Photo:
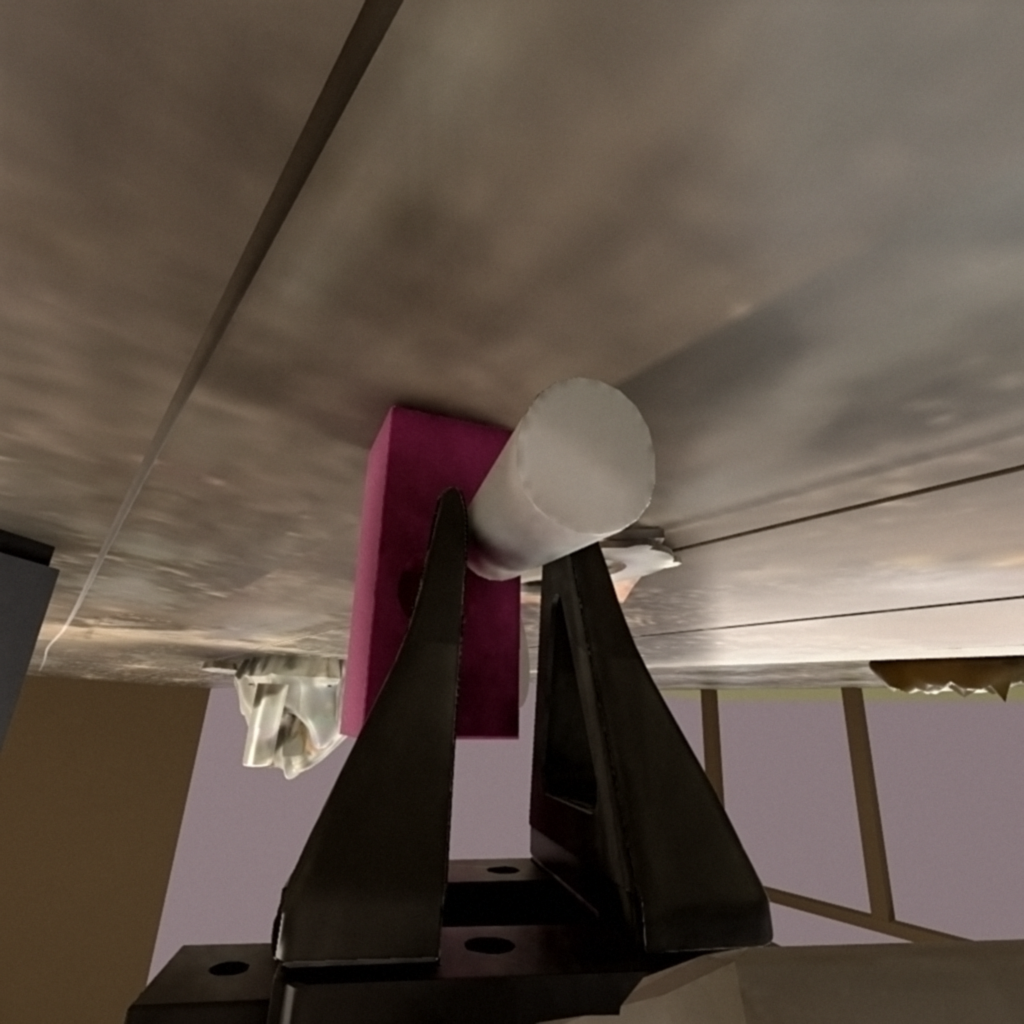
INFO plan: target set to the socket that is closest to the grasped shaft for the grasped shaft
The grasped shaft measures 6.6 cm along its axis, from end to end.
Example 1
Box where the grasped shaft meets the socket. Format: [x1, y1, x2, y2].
[250, 340, 680, 770]
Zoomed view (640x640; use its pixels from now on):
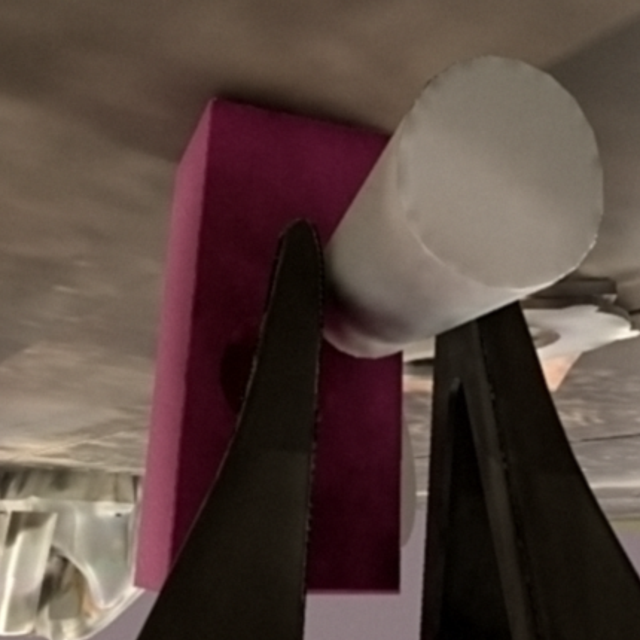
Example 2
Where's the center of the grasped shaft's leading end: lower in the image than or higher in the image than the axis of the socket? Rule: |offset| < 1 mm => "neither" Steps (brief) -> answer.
Leading end at (366, 295), socket at (281, 370)
Gap along the axis ≈ 17.7 mm
Pushed straight in, it lands at (328, 321)
Its miss has a component of 53.5 px up in the image
Scale that way ≈ 5.74 px/mm
Offset = 53.5 / 5.74 = 9.3 mm
Answer: higher
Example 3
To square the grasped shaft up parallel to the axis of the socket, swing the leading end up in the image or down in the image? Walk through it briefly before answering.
Leading end at (366, 295)
50 mm back along its center line: (465, 217)
If it were straight, that would be at (540, 176)
The difference has a component of 49.2 px down in the image
At about 8.89 px/mm, that's 49.2 / 8.89 = 5.5 mm
Its tail end leans asin(5.5 / 50) = 6° that way, so its leading end points up in the image
Answer: down
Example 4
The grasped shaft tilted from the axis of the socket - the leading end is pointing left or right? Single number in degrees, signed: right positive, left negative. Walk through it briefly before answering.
Leading end at (366, 295)
50 mm back along its center line: (465, 217)
If it were straight, that would be at (540, 176)
The difference has a component of 73.4 px left
At about 8.47 px/mm, that's 73.4 / 8.47 = 8.7 mm
Its tail end leans asin(8.7 / 50) = 10° that way, so its leading end points right
Answer: 10
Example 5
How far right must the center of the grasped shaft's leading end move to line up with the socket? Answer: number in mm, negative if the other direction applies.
-8.2
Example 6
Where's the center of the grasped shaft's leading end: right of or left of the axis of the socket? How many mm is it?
8.2 mm right
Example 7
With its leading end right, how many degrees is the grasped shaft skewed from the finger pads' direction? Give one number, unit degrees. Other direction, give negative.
-1
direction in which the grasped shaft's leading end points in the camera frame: [-0.23, 0.20, 0.95]
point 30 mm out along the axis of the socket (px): (343, 331)
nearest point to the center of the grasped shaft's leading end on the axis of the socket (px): (315, 349)
